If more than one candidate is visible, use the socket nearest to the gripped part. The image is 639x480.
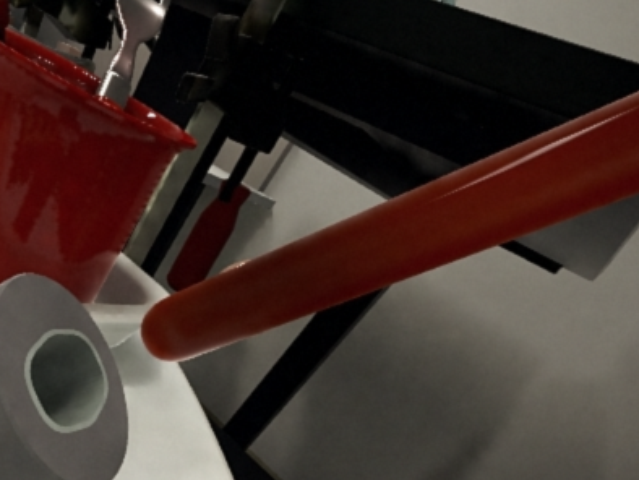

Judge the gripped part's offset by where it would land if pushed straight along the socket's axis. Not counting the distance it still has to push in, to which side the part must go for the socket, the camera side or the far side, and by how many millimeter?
To the camera side, 2.0 mm.

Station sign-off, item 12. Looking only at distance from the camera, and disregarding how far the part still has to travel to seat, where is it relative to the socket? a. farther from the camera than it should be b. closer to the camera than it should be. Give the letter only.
a
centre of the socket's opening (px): (71, 377)
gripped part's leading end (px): (146, 339)
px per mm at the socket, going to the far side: 3.0
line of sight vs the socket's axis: 60.0°
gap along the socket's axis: 14.1 mm
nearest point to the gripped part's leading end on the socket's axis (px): (145, 348)
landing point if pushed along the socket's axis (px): (74, 368)
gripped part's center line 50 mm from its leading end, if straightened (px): (573, 168)
